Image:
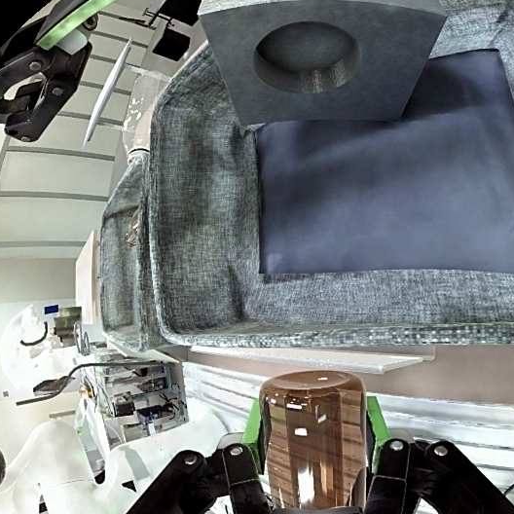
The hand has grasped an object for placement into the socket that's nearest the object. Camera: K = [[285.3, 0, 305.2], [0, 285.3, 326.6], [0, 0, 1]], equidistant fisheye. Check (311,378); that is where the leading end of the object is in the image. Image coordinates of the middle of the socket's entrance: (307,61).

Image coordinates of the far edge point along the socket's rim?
(308,93)
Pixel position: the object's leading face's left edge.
(262,380)
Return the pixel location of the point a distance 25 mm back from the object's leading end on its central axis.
(314,426)
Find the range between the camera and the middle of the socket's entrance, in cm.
16.2 cm
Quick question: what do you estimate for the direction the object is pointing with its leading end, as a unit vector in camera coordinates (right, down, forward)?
[-0.07, -1.00, -0.04]
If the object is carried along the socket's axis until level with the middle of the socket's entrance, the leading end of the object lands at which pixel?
(295,98)
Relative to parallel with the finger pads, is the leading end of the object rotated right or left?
left
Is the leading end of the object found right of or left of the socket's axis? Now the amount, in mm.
8.0 mm left
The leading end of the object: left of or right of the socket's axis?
left
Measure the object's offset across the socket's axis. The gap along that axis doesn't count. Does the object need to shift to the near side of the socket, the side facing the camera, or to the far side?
near
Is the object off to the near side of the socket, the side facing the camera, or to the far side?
far
